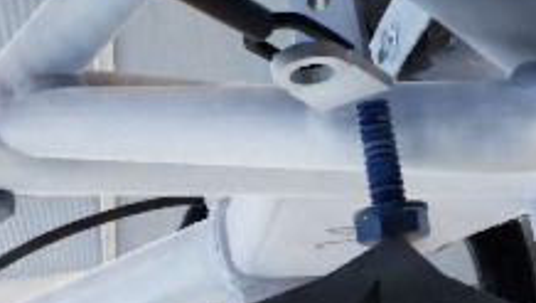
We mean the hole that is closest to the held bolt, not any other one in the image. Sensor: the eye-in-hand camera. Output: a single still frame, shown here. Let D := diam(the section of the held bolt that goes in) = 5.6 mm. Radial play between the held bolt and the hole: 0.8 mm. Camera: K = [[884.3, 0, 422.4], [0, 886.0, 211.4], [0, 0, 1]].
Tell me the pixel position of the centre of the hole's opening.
(312, 74)
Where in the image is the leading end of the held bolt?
(372, 105)
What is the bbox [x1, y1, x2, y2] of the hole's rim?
[289, 64, 334, 84]
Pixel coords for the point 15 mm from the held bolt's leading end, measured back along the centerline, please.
(387, 197)
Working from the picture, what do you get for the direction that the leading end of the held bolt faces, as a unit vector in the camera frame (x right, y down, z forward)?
[-0.17, -0.96, 0.20]
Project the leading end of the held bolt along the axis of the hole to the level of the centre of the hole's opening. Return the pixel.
(366, 71)
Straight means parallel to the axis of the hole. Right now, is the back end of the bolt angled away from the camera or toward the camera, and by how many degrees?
Away from the camera, 4 degrees
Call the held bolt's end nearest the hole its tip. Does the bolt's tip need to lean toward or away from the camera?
It needs to lean away from the camera.
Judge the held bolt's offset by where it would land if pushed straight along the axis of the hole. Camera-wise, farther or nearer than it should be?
Farther
